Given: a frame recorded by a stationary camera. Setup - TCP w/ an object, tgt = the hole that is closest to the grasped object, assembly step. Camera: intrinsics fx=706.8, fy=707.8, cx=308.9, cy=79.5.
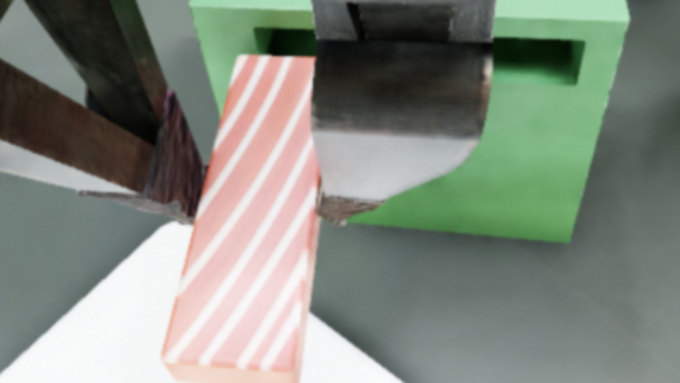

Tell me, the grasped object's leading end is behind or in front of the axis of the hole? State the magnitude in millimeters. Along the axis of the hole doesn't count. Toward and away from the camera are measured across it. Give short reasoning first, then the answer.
Leading end at (287, 69), hole at (310, 51)
Gap along the axis ≈ 3.9 mm
Pushed straight in, it lands at (291, 59)
Its miss has a component of 13.0 px away from the viewer
Scale that way ≈ 2.87 px/mm
Offset = 13.0 / 2.87 = 4.5 mm
So: Behind, 4.5 mm
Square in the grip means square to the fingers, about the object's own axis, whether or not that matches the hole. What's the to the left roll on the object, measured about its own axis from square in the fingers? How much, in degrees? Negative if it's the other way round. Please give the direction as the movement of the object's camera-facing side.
-1
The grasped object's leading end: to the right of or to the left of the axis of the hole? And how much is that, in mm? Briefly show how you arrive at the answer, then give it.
Leading end at (287, 69), hole at (310, 51)
Gap along the axis ≈ 3.9 mm
Pushed straight in, it lands at (291, 59)
Its miss has a component of 16.8 px to the left
Scale that way ≈ 3.99 px/mm
Offset = 16.8 / 3.99 = 4.2 mm
So: Left, 4.2 mm
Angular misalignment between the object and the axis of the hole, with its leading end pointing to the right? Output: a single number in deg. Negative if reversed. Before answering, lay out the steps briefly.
Leading end at (287, 69)
50 mm back along its center line: (254, 252)
If it were straight, that would be at (237, 241)
The difference has a component of 19.3 px to the right
At about 4.97 px/mm, that's 19.3 / 4.97 = 3.9 mm
Its back end leans asin(3.9 / 50) = 4° that way, so its leading end points to the left
So: -4
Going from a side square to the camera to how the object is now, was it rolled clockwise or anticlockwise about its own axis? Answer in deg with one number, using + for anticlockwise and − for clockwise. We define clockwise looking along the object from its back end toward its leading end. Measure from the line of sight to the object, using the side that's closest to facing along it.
13
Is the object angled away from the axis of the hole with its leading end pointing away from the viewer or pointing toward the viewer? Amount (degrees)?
Toward, 3°
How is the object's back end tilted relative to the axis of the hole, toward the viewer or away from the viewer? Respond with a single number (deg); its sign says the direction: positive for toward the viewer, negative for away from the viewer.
-3
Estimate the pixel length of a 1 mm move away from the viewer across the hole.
2.9
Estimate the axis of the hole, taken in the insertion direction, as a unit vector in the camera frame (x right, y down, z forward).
[0.18, -0.69, 0.70]
